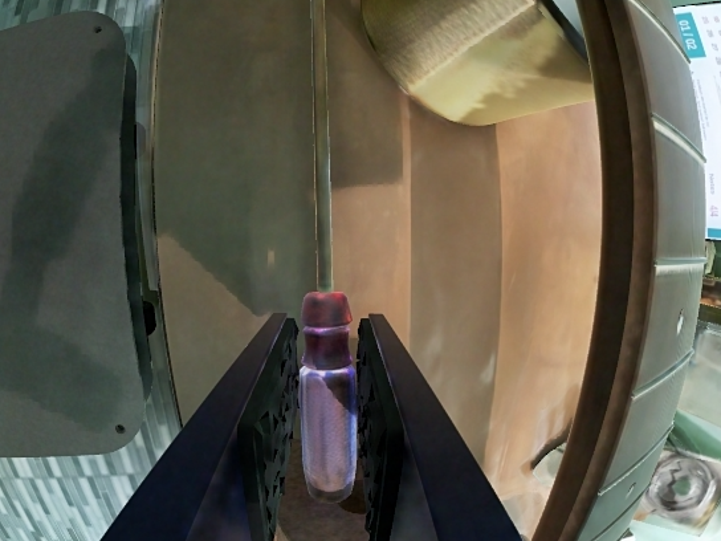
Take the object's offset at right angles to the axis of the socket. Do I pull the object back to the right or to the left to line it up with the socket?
right
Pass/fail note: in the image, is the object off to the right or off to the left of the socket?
Off to the left
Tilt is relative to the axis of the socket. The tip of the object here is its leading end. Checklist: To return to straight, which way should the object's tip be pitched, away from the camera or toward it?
The tip should be pitched 7° away from the camera.
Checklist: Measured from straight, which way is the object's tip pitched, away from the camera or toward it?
The tip is pitched 7° toward the camera.
